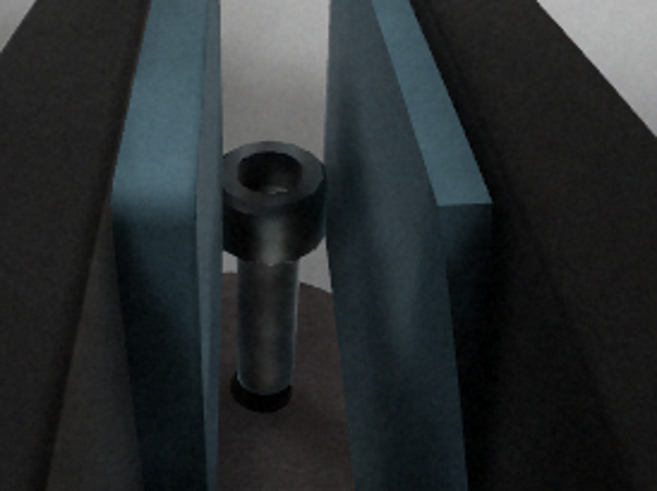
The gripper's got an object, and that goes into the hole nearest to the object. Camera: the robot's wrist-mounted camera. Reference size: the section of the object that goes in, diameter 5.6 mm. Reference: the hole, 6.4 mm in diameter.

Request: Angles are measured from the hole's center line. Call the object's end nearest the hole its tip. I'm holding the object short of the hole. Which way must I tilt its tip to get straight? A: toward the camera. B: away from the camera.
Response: A

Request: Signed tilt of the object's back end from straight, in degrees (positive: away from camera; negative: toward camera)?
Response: -3°

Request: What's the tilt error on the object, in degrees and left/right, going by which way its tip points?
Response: 9° right

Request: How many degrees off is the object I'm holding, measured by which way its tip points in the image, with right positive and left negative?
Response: 9°

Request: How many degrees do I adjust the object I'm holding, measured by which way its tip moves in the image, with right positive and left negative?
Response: -9°
